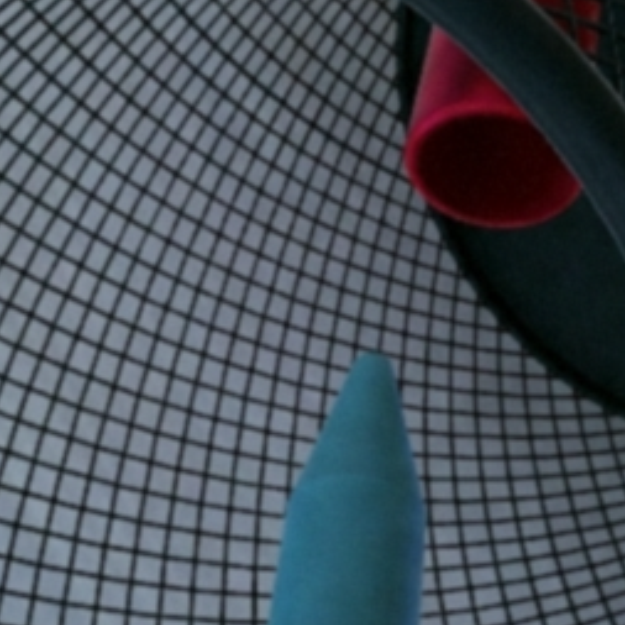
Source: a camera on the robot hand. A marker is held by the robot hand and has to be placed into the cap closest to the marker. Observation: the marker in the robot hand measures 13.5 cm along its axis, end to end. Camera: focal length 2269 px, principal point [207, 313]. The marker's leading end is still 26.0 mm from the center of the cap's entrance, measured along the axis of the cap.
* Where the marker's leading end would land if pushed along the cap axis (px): [416, 135]
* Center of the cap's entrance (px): [493, 169]
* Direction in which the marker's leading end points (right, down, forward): [0.13, -0.79, 0.60]

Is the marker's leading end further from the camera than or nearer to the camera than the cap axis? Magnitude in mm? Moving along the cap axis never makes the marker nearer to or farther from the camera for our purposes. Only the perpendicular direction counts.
2.7 mm nearer

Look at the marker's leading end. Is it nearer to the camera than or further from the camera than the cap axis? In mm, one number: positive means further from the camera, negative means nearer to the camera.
-2.7

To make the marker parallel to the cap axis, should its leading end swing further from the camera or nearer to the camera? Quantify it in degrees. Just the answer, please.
1 degree further
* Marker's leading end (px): [373, 360]
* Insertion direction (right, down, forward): [0.19, -0.76, 0.62]
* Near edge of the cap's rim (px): [503, 115]
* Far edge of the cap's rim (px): [483, 219]
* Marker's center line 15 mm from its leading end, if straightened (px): [345, 509]
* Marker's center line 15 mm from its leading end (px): [356, 513]
